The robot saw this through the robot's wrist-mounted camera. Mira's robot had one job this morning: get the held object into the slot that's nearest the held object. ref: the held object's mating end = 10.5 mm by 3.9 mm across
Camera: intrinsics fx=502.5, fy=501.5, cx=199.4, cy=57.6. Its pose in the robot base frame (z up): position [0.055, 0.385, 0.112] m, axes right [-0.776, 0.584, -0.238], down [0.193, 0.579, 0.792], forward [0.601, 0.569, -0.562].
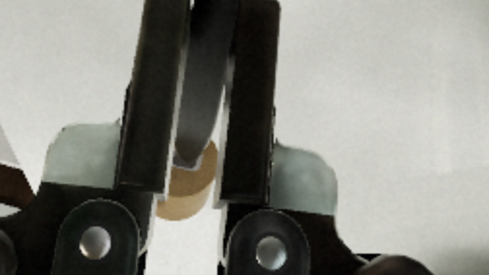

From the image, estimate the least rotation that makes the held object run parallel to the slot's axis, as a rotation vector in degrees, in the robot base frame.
[1, 0, -1]
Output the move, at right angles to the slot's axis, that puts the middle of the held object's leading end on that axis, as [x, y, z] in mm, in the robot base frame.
[2.1, -1.9, 0.0]
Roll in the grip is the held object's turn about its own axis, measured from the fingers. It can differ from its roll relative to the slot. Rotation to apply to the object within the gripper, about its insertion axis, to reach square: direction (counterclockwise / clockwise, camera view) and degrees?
counterclockwise, 9°
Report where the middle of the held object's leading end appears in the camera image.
(187, 158)
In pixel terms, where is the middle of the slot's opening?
(178, 157)
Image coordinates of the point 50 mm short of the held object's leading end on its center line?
(198, 81)
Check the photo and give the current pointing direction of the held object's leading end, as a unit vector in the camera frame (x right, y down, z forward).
[-0.08, 0.55, 0.83]
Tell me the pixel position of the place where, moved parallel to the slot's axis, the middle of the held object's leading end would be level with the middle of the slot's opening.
(187, 159)
